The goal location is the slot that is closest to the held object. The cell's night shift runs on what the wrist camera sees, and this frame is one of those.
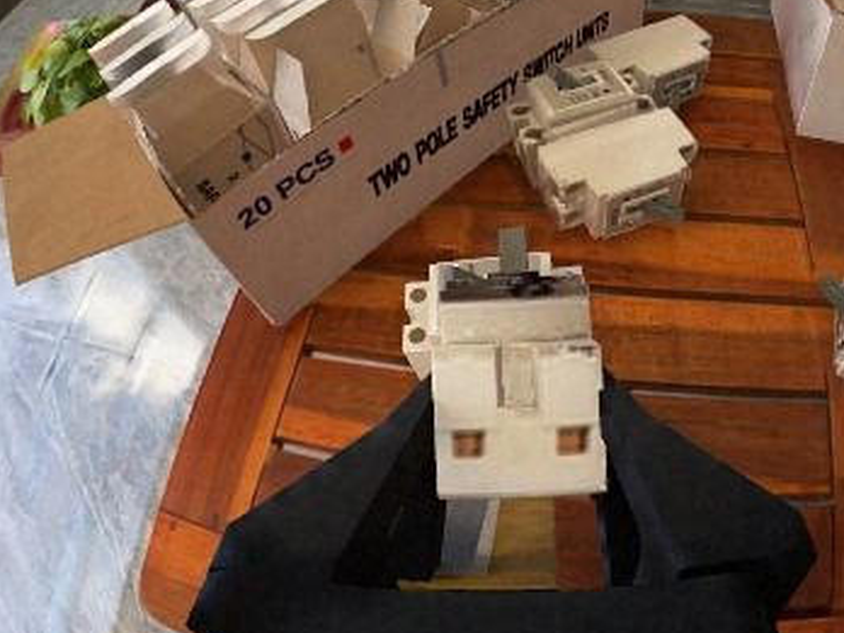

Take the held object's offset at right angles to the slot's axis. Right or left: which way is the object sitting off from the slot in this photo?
right
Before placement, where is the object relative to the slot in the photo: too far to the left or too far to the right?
It's too far to the right.
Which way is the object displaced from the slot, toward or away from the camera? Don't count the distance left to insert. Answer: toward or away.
toward
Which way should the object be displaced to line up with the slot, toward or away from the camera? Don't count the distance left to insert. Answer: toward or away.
away
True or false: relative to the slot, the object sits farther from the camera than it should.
False
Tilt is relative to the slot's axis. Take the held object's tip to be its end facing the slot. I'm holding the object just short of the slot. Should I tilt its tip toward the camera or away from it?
Toward the camera.
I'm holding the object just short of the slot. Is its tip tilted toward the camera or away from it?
Away from the camera.
